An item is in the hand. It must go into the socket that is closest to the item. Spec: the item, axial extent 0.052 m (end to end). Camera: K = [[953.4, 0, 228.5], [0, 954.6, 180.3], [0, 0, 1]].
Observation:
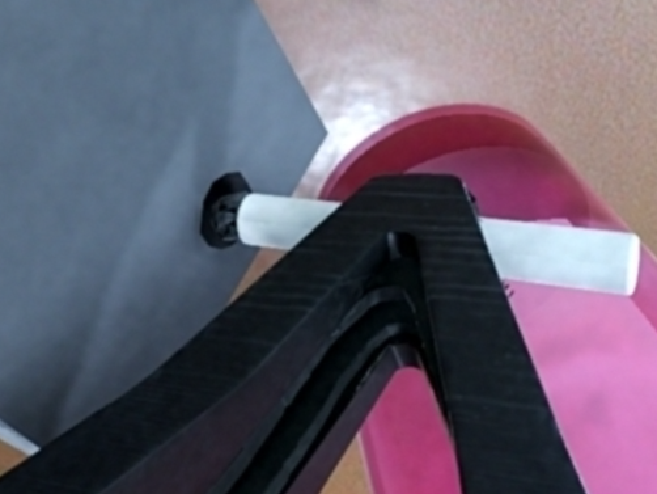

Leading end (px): [212, 213]
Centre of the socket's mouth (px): [227, 212]
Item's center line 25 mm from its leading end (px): [392, 234]
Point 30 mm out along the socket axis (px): [419, 261]
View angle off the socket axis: 51 deg
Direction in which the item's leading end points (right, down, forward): [-0.88, -0.09, 0.47]
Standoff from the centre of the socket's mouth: 1.5 mm
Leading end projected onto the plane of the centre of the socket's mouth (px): [203, 210]
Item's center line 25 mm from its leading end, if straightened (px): [372, 254]
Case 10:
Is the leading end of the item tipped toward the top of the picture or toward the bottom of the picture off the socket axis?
Down
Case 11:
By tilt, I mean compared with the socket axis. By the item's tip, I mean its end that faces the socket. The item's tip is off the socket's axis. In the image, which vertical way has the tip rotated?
Down
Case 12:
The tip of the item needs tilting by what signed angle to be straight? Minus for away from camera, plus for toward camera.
-10°
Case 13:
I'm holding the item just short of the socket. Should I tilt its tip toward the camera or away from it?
Away from the camera.
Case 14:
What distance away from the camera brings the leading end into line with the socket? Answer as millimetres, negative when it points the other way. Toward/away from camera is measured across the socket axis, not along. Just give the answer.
5.1
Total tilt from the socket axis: 12 deg
